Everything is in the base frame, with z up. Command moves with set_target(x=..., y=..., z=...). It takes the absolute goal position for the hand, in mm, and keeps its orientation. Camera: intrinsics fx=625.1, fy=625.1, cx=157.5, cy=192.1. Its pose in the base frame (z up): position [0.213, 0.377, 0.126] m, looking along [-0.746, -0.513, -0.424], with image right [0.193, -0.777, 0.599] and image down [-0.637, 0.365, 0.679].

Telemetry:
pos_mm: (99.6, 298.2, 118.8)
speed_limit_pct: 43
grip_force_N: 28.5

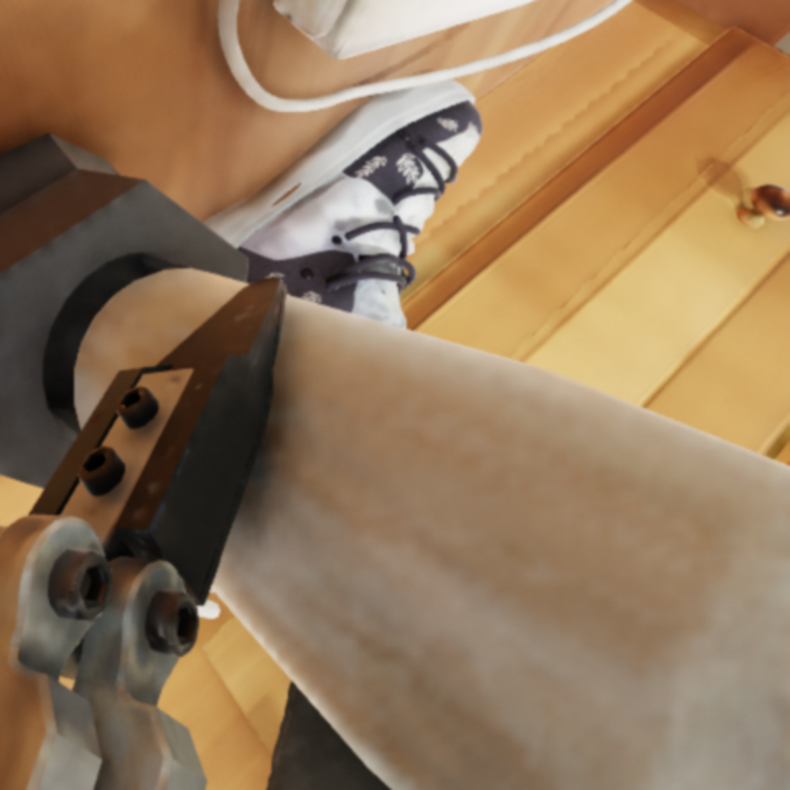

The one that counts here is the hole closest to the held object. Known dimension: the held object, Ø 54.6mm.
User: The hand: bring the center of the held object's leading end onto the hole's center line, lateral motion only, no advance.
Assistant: set_target(x=100.1, y=298.8, z=118.4)
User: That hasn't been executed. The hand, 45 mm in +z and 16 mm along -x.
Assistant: set_target(x=83.6, y=298.2, z=163.8)
